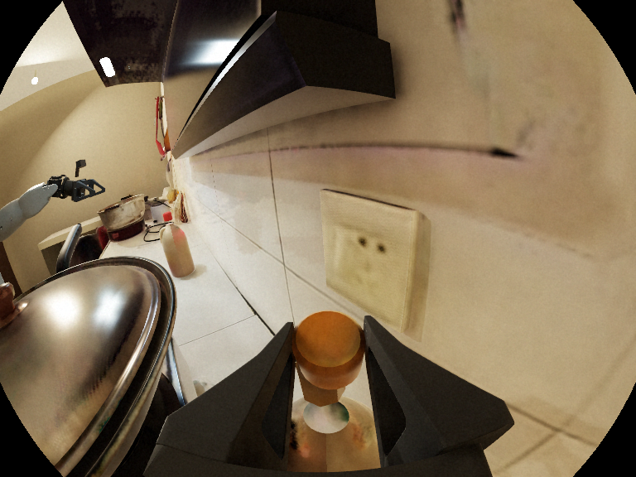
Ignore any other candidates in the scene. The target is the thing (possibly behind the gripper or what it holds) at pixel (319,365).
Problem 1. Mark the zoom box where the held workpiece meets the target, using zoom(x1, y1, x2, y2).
zoom(260, 320, 390, 450)
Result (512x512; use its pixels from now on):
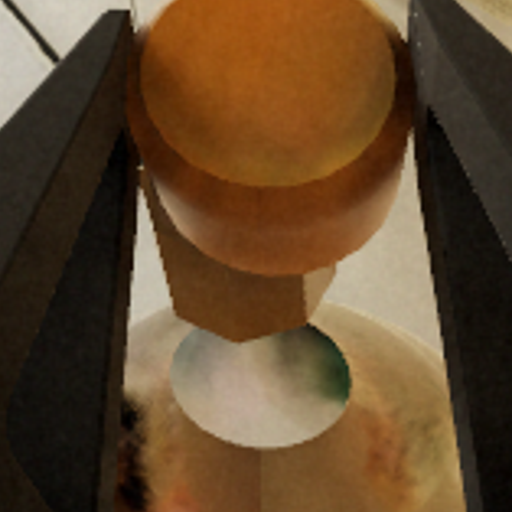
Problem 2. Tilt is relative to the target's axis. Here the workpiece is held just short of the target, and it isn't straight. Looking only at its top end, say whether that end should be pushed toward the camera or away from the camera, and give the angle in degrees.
Away from the camera, 18°
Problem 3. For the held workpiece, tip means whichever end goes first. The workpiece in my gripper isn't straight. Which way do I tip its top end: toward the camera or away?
Away from the camera.
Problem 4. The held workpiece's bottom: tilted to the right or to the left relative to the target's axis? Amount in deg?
Left, 2°
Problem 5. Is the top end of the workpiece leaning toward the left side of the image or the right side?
Right side
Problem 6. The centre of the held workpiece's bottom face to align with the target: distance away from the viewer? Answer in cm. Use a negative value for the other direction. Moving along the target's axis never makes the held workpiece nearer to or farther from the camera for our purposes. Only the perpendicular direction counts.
0.31
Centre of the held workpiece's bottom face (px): x=277, y=161
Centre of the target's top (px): x=234, y=179
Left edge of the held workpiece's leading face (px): x=152, y=170
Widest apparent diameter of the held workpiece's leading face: 247 px
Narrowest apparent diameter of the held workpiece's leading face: 218 px
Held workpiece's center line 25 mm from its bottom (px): x=281, y=84
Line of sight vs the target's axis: 38°
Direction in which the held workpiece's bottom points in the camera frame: [0.02, 0.77, 0.64]
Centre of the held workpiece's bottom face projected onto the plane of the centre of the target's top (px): x=279, y=191
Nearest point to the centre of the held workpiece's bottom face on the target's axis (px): x=230, y=149
